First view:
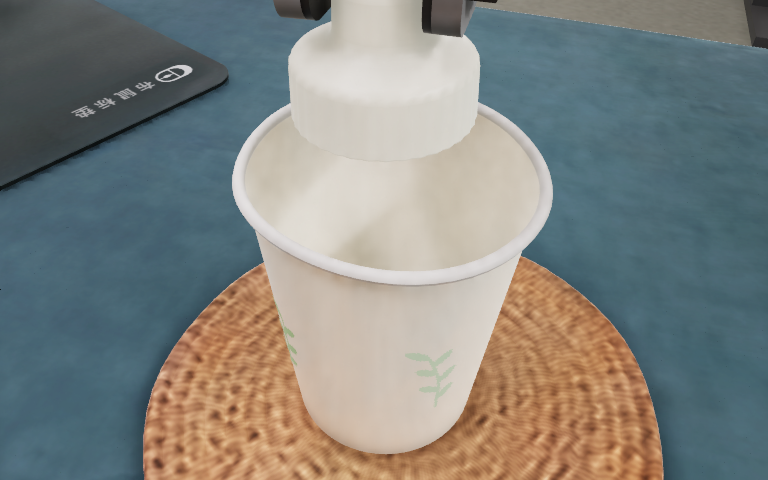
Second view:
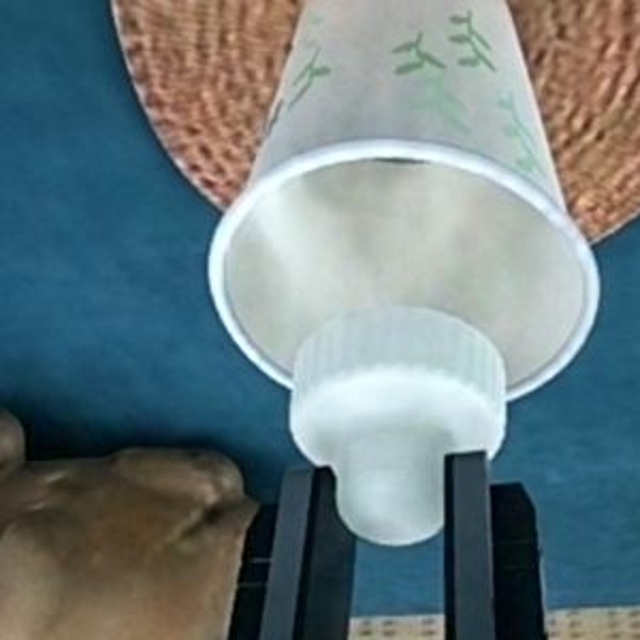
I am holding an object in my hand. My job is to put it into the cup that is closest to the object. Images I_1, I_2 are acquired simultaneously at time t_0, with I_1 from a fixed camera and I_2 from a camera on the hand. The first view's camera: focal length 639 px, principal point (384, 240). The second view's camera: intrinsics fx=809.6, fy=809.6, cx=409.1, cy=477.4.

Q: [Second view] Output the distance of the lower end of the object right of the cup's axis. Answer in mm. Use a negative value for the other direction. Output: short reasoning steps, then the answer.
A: Leading end at (399, 377), cup at (408, 308)
Gap along the axis ≈ 14.4 mm
Pushed straight in, it lands at (400, 318)
Its miss has a component of 7.5 px left
Scale that way ≈ 5.19 px/mm
Offset = 7.5 / 5.19 = 1.4 mm
Final answer: -1.4

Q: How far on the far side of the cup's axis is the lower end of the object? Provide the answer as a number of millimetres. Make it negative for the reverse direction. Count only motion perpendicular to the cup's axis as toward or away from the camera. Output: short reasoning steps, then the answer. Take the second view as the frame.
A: The second view: leading end at (399, 377), cup at (408, 308)
The first view: leading end at (384, 110), cup at (395, 161)
Let g be the gap along the axis, d the offset away from the second view's camera, and s the offset to the right in the second view
s ≈ -1.4 mm
In the second view it looks 12.5 mm out along the axis: 0.73 g + 0.68 d = 12.5
In the first view it looks 10.6 mm out along the axis: 0.81 g - 0.52 d - 0.26 s = 10.6
Solving: g = 14.5 mm, d = 2.9 mm
Final answer: 2.9

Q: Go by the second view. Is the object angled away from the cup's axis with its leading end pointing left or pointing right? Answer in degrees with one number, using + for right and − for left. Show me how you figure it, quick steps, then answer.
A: Leading end at (399, 377)
30 mm back along its center line: (393, 520)
If it were straight, that would be at (397, 521)
The difference has a component of 3.6 px left
At about 6.03 px/mm, that's 3.6 / 6.03 = 0.6 mm
Its rear end leans asin(0.6 / 30) = 1° that way, so its leading end points right
Final answer: 1
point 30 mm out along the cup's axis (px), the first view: (398, 36)
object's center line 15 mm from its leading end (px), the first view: (384, 42)
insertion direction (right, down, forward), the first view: [-0.01, 0.74, 0.68]
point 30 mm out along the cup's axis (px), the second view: (406, 439)
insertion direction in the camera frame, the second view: [0.01, -0.86, 0.51]
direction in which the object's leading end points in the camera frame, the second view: [0.03, -0.85, 0.52]
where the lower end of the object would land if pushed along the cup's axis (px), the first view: (383, 166)

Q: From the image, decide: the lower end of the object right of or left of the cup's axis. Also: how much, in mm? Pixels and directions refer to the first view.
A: 2.6 mm left
